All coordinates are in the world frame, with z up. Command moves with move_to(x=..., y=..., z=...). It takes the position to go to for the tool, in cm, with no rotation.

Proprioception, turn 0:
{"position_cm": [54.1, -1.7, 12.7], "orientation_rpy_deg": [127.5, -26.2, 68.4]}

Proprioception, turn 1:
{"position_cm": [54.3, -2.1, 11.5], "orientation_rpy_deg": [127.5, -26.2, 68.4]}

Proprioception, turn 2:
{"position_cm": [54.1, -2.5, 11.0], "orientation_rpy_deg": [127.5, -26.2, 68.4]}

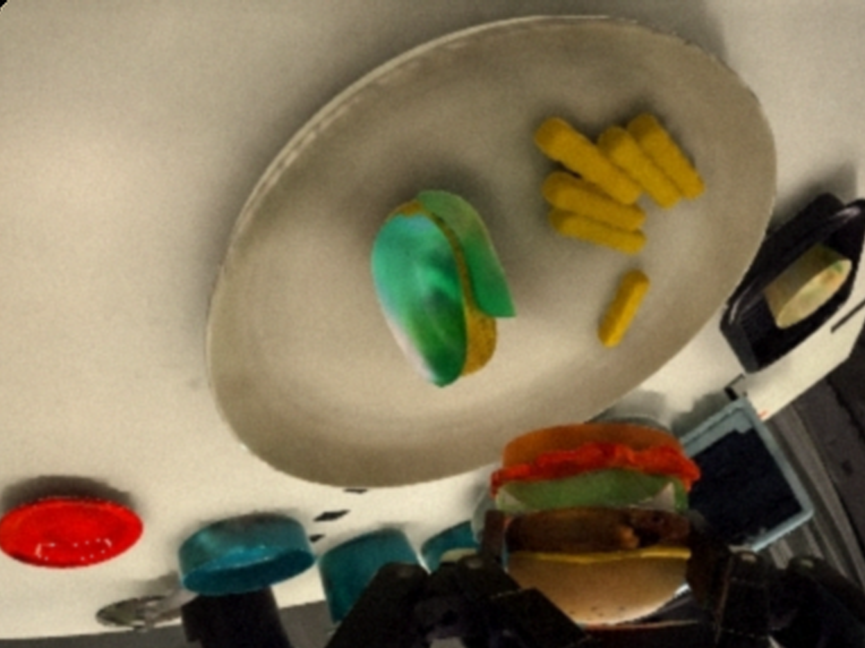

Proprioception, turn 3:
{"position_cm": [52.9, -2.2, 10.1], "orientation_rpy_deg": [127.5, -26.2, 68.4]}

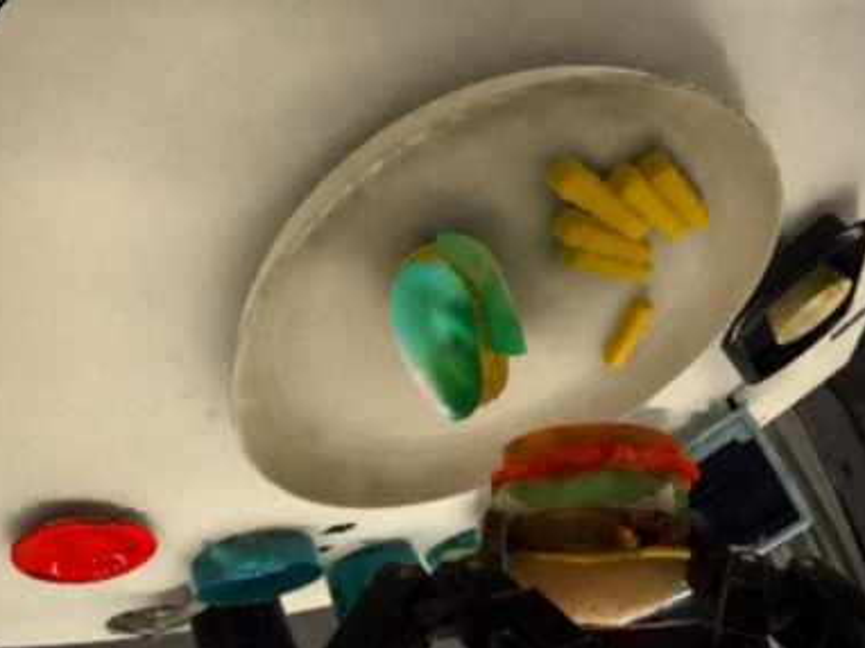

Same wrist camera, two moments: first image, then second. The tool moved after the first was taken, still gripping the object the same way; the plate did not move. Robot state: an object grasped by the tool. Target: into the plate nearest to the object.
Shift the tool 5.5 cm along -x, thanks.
move_to(x=47.4, y=-2.2, z=10.1)

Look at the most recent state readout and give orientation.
[127.5, -26.2, 68.4]
